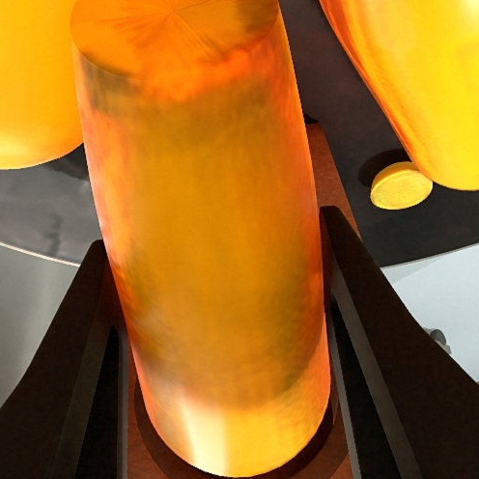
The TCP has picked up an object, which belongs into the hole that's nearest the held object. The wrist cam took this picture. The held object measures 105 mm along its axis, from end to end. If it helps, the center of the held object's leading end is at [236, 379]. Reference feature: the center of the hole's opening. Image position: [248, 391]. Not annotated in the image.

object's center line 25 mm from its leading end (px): [229, 331]
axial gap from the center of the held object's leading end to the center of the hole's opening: 9.1 mm
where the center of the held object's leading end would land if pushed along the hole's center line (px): [238, 393]

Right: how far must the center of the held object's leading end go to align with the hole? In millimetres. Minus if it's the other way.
+2.4

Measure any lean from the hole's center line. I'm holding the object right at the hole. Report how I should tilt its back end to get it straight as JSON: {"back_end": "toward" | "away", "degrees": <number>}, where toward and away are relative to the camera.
{"back_end": "toward", "degrees": 2}

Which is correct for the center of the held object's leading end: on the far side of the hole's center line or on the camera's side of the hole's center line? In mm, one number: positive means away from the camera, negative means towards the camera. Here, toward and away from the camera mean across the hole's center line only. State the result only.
-0.2

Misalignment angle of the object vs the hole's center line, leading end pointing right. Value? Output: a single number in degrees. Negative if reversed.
0
